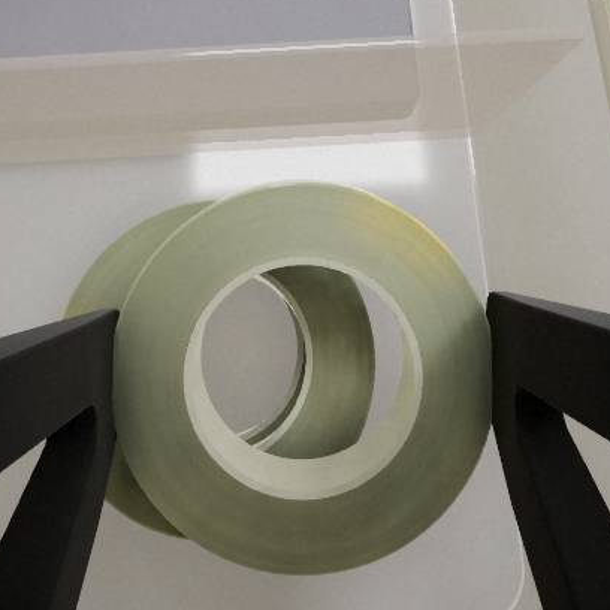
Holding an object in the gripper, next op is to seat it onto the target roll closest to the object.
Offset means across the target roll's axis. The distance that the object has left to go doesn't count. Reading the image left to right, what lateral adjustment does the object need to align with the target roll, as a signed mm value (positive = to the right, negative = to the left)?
-14.4 mm

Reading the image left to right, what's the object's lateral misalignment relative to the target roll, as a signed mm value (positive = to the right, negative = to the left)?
+14.4 mm

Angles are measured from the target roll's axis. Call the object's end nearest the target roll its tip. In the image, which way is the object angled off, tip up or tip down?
Tip up

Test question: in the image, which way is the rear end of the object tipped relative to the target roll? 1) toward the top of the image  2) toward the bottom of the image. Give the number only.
2

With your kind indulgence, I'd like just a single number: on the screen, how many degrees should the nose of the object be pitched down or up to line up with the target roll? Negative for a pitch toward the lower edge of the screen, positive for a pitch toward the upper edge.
-16°
